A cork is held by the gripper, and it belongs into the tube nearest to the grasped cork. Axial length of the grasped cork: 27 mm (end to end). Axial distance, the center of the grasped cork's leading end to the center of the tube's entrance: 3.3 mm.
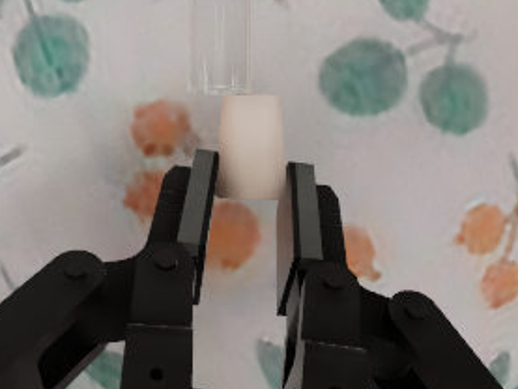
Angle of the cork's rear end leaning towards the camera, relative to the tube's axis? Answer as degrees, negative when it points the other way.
-2
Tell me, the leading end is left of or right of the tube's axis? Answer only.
Right
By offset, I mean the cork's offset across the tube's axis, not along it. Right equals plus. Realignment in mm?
-9.3 mm
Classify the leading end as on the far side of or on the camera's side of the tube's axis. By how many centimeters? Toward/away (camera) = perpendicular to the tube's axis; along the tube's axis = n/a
Can't tell exactly from this view: probably between 2.80 cm to the camera's side and 0.60 cm to the camera's side. I'd look again from closer, or from another side.
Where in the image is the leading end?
[251, 95]
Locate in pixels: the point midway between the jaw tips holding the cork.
[249, 198]
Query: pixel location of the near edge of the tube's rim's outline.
[218, 88]
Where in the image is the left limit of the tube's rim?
[190, 91]
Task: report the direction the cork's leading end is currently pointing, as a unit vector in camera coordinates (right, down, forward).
[0.01, -1.00, -0.07]
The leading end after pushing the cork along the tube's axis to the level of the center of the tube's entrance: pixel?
[251, 83]
